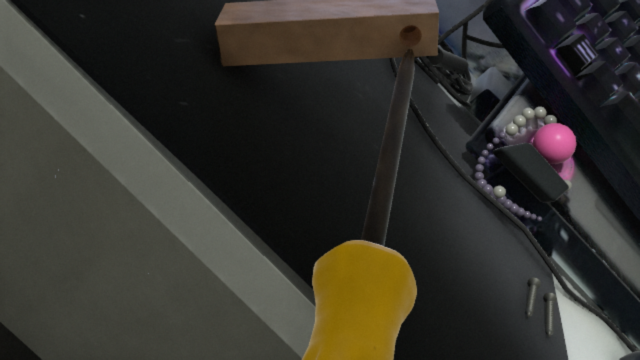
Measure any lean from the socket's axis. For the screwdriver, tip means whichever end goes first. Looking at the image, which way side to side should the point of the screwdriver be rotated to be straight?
Left
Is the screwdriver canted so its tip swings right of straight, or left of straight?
Right
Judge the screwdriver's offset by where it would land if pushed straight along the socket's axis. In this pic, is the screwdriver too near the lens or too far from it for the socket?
Too far
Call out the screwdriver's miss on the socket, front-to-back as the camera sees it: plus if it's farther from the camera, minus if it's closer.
+5 mm
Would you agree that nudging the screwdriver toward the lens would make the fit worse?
No
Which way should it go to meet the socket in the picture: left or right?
Right
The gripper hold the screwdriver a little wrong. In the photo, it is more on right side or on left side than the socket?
Left side
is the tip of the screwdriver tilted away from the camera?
no
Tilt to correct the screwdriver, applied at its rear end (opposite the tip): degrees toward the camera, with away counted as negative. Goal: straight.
3.5°
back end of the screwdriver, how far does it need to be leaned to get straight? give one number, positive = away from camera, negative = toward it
-3.5°
